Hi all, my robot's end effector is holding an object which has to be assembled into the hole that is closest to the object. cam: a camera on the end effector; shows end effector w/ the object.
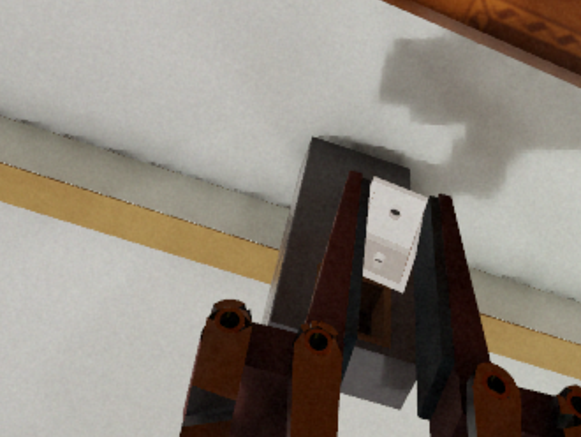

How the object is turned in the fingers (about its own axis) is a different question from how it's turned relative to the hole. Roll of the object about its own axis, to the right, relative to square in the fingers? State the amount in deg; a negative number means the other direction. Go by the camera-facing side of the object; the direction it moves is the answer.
-12
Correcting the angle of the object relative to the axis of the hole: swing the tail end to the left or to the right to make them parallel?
right
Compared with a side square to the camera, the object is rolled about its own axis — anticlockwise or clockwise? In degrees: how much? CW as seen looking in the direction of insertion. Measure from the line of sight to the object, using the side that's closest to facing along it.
1 degree clockwise
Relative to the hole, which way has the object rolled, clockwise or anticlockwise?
clockwise
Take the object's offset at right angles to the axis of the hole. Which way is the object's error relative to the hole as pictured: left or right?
Right
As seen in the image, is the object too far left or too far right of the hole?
Too far right
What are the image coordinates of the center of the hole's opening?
(352, 302)
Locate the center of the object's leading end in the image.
(378, 259)
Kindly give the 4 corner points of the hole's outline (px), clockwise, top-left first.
(324, 269), (384, 287), (383, 339), (317, 319)
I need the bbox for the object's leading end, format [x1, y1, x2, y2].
[340, 229, 414, 293]
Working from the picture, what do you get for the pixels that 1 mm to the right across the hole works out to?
3.0
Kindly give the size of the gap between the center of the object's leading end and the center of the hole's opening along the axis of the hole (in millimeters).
20.9
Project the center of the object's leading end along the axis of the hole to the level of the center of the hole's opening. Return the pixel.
(357, 305)
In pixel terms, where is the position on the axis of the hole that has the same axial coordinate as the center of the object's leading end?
(374, 256)
